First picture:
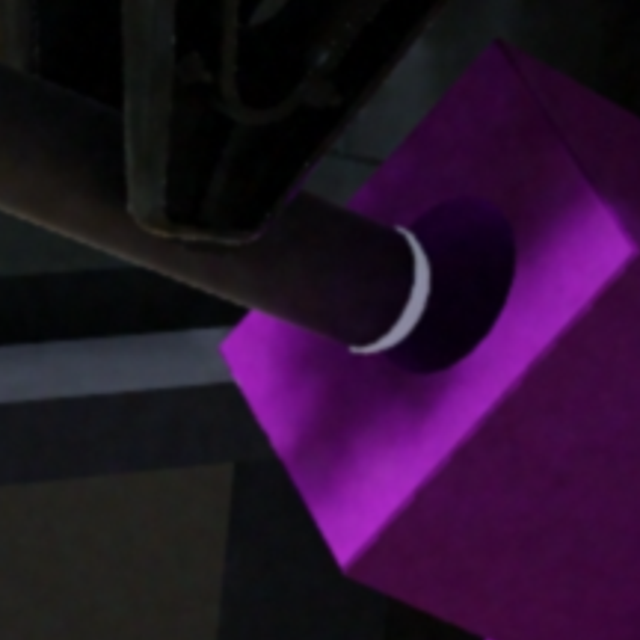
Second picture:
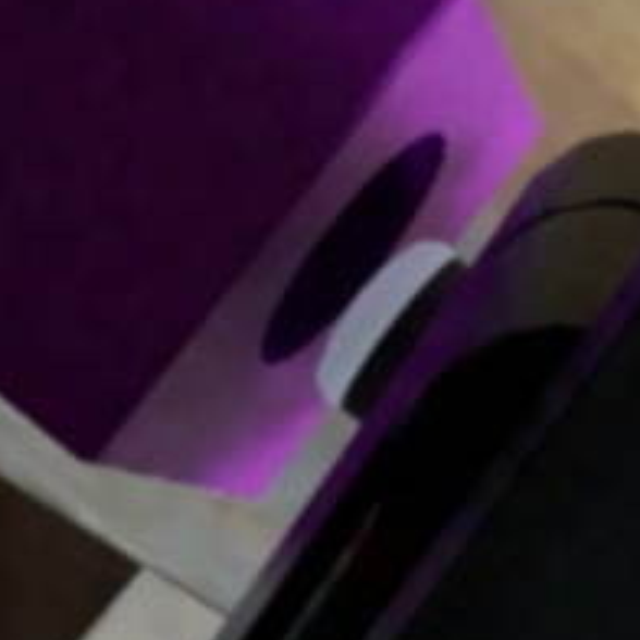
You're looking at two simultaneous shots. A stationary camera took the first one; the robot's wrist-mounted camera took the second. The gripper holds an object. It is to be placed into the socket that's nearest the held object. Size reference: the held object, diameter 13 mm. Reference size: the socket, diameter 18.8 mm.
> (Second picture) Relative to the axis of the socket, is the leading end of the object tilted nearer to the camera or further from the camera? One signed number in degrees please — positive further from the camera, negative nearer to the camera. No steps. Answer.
-4

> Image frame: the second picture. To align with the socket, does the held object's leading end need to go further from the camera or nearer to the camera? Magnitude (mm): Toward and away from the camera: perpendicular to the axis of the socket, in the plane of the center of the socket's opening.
nearer, 4.6 mm

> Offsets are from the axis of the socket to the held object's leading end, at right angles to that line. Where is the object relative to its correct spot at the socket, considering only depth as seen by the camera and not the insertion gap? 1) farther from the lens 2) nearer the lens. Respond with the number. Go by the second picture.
1

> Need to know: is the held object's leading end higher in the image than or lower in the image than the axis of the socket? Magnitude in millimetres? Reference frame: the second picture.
lower, 2.6 mm

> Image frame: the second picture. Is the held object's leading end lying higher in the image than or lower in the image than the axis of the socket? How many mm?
lower, 2.6 mm
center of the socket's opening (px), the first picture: (444, 284)
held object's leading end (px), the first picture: (395, 297)
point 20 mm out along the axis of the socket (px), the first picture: (306, 214)
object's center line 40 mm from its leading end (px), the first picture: (94, 174)
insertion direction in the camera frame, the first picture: [0.66, 0.33, 0.68]
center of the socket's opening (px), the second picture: (355, 248)
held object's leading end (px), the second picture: (358, 300)
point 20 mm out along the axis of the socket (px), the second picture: (596, 432)
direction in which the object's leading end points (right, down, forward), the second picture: [-0.80, -0.59, 0.13]
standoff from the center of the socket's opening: 1.3 mm
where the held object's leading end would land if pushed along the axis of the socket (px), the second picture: (343, 289)
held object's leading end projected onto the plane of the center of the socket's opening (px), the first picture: (404, 301)

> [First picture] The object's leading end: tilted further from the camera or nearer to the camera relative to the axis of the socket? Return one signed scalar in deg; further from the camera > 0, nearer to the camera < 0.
-1

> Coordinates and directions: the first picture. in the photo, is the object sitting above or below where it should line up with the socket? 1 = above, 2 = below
2

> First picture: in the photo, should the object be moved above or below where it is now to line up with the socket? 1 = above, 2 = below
1

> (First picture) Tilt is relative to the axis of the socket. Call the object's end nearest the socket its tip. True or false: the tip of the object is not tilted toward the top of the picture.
False

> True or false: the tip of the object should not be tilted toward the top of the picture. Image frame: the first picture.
True
